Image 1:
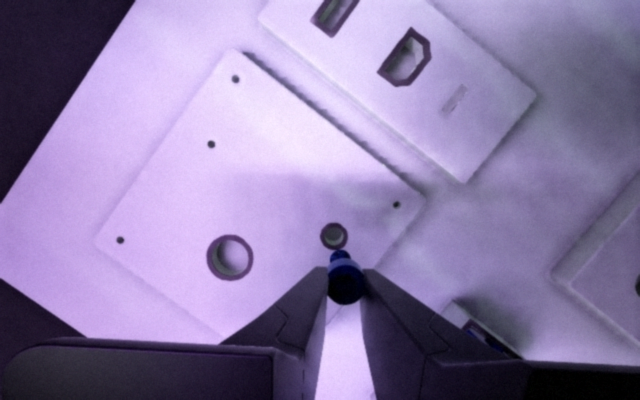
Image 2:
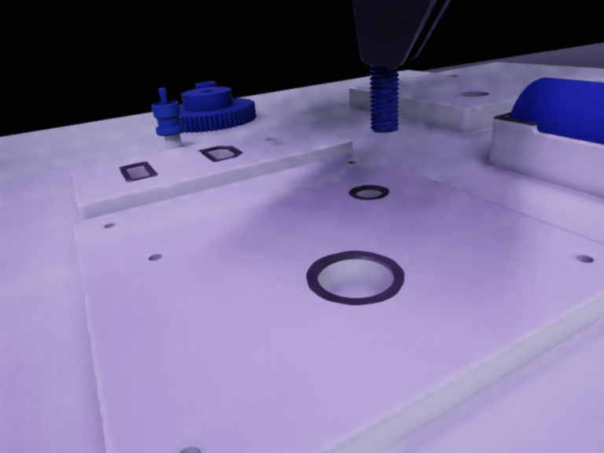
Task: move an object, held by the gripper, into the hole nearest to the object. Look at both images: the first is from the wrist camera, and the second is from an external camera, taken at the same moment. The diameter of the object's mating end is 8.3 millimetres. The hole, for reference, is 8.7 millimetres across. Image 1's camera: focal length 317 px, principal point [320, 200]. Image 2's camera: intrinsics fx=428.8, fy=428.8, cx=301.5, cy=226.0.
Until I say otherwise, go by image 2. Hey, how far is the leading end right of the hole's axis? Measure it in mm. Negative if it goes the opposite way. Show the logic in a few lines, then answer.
Leading end at [384, 129], hole at [369, 192]
Gap along the axis ≈ 20.3 mm
Pushed straight in, it lands at [383, 191]
Its miss has a component of 14.8 px right
Scale that way ≈ 3.13 px/mm
Offset = 14.8 / 3.13 = 4.7 mm
Answer: 4.7
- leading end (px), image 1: [340, 259]
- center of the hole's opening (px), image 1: [334, 236]
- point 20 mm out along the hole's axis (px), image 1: [336, 248]
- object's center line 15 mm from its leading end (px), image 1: [342, 271]
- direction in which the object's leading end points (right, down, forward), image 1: [0.01, -0.10, 0.99]
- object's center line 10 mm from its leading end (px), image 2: [384, 95]
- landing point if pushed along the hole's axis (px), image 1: [337, 246]
